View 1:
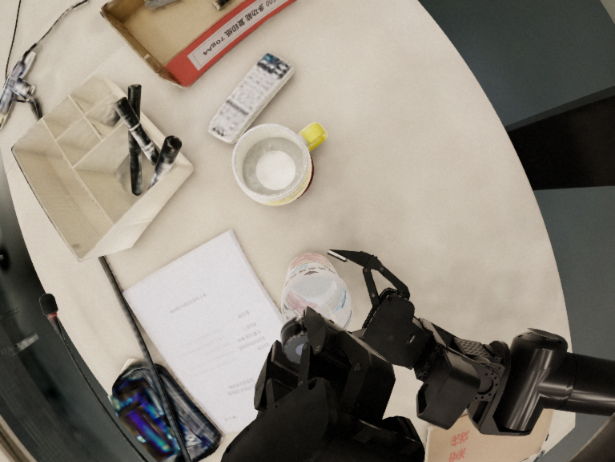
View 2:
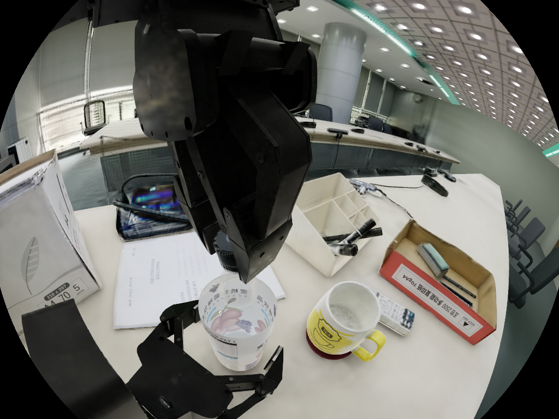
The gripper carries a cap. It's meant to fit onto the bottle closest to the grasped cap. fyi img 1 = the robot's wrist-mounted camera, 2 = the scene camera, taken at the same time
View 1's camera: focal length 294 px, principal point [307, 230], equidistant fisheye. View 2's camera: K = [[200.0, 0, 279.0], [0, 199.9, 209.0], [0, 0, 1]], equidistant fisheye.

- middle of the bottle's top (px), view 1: [320, 328]
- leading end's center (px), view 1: [301, 332]
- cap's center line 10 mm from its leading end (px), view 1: [303, 340]
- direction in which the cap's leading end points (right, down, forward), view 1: [-0.10, -0.32, 0.94]
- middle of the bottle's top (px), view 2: [238, 277]
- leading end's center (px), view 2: [241, 256]
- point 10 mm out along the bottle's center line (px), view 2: [238, 268]
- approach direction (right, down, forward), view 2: [-0.15, 0.83, 0.54]
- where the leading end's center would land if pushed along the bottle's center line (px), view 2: [241, 262]
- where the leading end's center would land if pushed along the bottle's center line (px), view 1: [301, 328]
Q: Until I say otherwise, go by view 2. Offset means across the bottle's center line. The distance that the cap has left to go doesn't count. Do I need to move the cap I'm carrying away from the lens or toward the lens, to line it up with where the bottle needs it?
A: I need to move it toward the lens.
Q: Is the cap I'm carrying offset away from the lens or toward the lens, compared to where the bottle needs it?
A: It's offset away from the lens.
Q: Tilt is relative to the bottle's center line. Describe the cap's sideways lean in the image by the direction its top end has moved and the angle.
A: Left, 15°
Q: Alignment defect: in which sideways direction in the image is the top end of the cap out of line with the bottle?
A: Left
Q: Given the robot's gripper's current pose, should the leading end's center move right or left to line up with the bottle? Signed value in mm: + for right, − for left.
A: -2
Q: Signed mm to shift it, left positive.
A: 2 mm
